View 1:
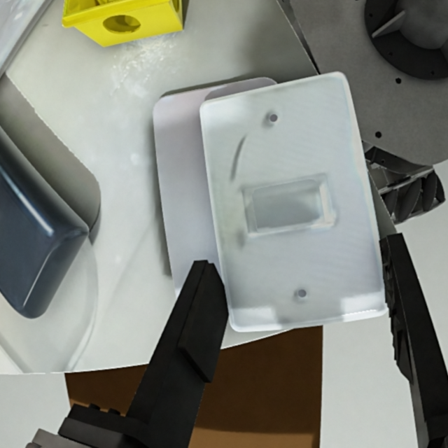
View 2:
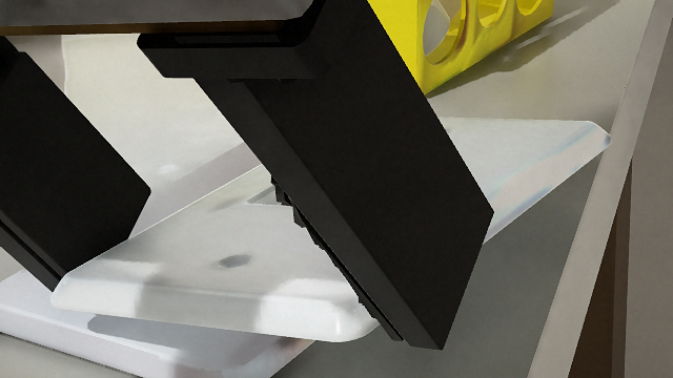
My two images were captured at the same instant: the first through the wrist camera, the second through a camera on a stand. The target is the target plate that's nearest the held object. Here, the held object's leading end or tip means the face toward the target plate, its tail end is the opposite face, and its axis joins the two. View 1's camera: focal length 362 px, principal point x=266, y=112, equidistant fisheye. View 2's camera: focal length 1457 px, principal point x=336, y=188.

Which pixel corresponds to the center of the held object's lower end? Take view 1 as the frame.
x=289, y=205
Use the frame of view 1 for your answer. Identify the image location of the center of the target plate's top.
x=226, y=198
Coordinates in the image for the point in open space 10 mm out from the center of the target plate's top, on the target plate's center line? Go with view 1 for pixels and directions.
x=221, y=198
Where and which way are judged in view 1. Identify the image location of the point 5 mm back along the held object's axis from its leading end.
x=287, y=205
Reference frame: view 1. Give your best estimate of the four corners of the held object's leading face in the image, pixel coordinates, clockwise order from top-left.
x=200, y=103, x=345, y=70, x=390, y=312, x=231, y=330
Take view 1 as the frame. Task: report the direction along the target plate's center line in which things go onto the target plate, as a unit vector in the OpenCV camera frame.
[0.09, 0.25, 0.96]
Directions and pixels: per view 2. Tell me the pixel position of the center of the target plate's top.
x=258, y=223
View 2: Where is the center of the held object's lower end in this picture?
x=351, y=219
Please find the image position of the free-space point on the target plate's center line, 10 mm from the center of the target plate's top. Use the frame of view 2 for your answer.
x=255, y=182
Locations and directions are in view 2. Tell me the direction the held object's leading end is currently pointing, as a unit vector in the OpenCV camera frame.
[0.16, 0.94, 0.31]
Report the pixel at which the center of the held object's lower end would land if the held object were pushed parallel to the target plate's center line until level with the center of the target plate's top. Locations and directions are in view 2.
x=353, y=263
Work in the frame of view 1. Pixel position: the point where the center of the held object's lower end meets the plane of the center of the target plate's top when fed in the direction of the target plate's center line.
x=290, y=205
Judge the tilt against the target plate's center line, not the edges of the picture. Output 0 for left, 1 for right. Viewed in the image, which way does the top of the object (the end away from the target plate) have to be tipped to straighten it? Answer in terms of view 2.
1
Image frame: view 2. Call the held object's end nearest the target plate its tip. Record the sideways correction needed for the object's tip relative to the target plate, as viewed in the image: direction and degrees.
Left, 6°
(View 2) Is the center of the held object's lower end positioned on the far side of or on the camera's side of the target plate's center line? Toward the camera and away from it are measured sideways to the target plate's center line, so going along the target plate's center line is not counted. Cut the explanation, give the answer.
camera's side
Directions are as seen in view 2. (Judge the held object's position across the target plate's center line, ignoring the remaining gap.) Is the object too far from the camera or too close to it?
Too close to the camera, by 23.4 mm.
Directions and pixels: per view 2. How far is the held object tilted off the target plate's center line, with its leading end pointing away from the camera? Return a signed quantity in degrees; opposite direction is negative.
-6
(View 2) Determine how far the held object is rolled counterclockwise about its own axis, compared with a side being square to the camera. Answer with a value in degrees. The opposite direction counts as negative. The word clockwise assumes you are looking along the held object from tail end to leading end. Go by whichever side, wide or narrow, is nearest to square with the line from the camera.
-35
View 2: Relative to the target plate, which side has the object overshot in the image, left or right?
Right
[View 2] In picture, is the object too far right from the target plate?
Yes
